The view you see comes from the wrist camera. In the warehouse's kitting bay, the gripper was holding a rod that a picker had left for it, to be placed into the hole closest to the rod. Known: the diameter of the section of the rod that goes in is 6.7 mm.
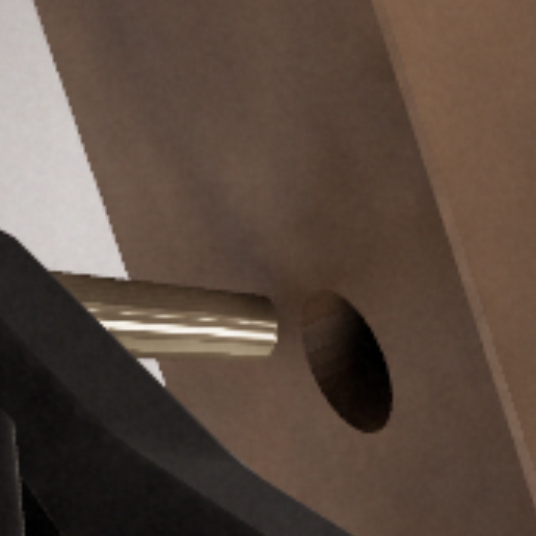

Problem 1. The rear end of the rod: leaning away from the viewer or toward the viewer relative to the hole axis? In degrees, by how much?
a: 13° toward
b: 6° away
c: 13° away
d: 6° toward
d

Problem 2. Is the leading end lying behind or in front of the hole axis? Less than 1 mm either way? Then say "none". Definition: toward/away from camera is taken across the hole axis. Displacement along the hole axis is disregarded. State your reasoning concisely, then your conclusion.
Leading end at (263, 329), hole at (345, 361)
Gap along the axis ≈ 2.0 mm
Pushed straight in, it lands at (284, 319)
Its miss has a component of 39.3 px away from the viewer
Scale that way ≈ 6.29 px/mm
Offset = 39.3 / 6.29 = 6.2 mm
=> Behind

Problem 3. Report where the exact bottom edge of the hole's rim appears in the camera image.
(376, 432)

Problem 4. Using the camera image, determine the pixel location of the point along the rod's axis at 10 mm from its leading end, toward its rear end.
(142, 320)

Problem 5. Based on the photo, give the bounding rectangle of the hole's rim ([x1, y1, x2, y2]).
[301, 289, 392, 432]

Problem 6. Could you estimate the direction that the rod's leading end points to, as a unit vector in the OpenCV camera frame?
[0.88, 0.06, 0.48]

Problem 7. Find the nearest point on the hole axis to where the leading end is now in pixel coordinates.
(323, 371)
